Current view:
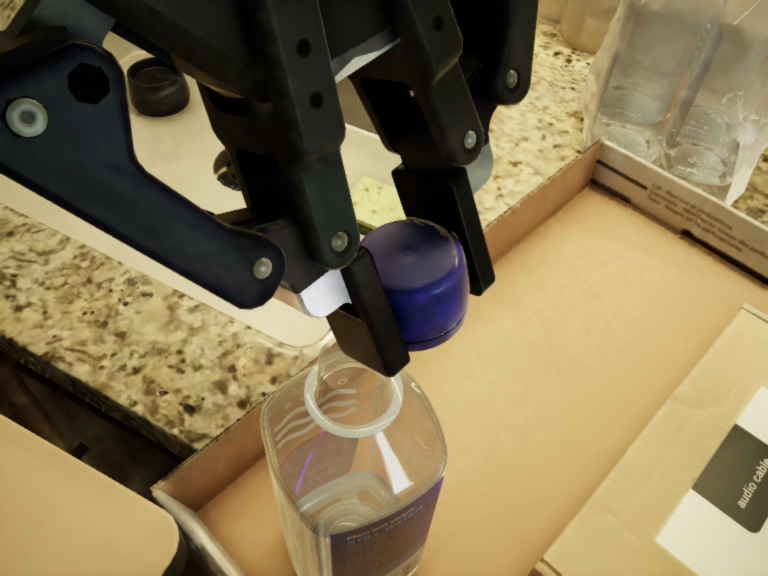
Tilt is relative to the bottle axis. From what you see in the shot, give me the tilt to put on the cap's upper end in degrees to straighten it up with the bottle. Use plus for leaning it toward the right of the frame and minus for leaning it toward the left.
9°

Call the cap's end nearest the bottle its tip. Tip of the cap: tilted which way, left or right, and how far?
9° to the right

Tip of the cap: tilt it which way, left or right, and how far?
9° to the left

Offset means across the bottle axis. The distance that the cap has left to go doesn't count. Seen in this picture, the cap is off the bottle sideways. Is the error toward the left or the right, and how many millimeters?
Toward the right, 16.0 mm

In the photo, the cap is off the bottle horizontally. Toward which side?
The right side

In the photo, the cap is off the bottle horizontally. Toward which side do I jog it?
The left side

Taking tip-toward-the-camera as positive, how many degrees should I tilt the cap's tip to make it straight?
-3 degrees

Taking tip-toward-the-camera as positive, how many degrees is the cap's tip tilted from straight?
3 degrees

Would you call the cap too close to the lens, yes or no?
Yes

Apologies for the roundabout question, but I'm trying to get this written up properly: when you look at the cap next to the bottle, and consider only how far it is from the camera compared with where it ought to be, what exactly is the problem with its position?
It's too close to the camera

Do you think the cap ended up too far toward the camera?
Yes
